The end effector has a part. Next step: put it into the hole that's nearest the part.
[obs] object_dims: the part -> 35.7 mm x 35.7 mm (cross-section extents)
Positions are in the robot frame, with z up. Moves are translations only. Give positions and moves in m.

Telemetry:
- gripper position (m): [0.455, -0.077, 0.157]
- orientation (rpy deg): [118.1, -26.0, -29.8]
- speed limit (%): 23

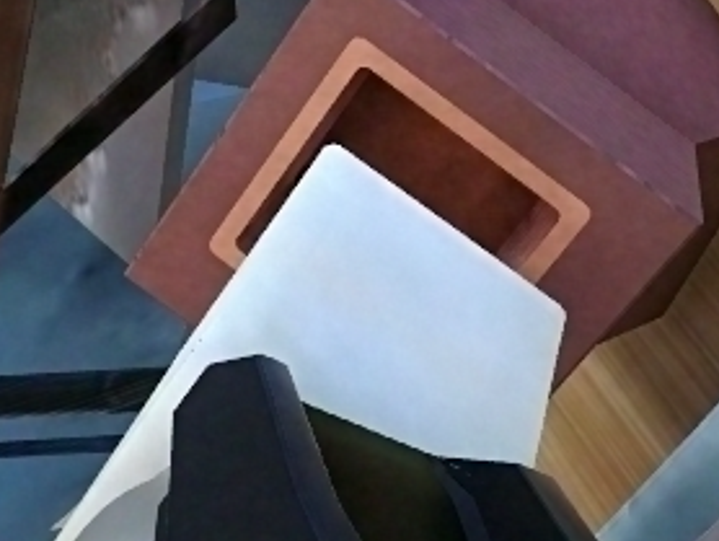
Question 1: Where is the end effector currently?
[0.455, -0.077, 0.157]
